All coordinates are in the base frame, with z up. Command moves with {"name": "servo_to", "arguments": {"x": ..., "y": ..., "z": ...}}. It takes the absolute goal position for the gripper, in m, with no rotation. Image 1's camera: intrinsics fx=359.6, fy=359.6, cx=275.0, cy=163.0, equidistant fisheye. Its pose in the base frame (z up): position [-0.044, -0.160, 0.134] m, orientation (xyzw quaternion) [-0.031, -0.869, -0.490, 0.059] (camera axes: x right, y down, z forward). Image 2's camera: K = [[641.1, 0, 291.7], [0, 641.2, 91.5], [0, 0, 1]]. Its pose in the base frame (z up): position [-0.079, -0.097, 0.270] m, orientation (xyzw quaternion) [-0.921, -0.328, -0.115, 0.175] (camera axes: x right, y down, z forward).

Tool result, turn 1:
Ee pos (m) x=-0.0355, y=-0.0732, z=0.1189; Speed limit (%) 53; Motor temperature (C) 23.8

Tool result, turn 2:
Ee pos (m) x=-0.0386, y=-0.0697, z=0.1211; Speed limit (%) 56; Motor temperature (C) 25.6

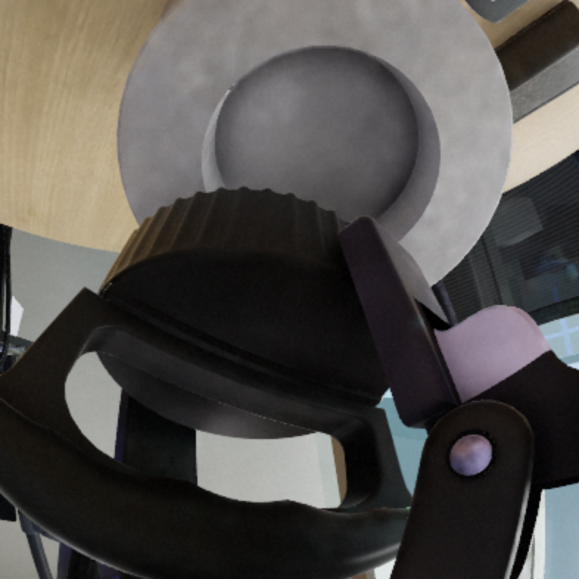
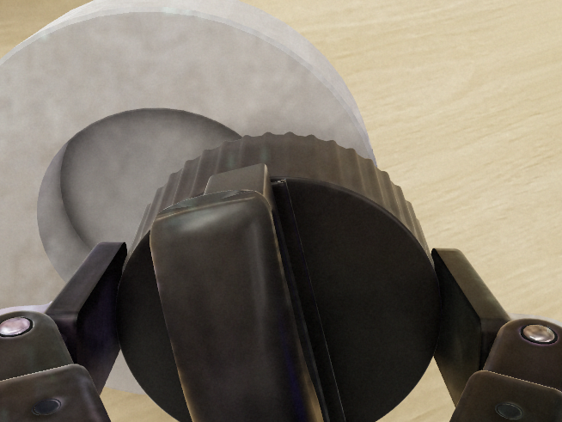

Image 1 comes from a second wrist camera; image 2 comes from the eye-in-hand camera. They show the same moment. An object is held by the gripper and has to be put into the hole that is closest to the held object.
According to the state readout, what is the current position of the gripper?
x=-0.0386, y=-0.0697, z=0.1211

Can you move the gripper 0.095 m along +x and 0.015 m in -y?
{"name": "servo_to", "arguments": {"x": 0.0564, "y": -0.0847, "z": 0.1211}}

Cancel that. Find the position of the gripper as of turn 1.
x=-0.0355, y=-0.0732, z=0.1189

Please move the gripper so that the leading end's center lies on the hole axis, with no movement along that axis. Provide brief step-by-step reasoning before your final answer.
Now at x=-0.0386, y=-0.0697, z=0.1211
Move by x=-0.0214, y=-0.0212, z=-0.0129
x: -0.0386 - 0.0214 = -0.0600
y: -0.0697 - 0.0212 = -0.0909
z: 0.1211 - 0.0129 = 0.1082
Answer: {"name": "servo_to", "arguments": {"x": -0.0600, "y": -0.0909, "z": 0.1082}}
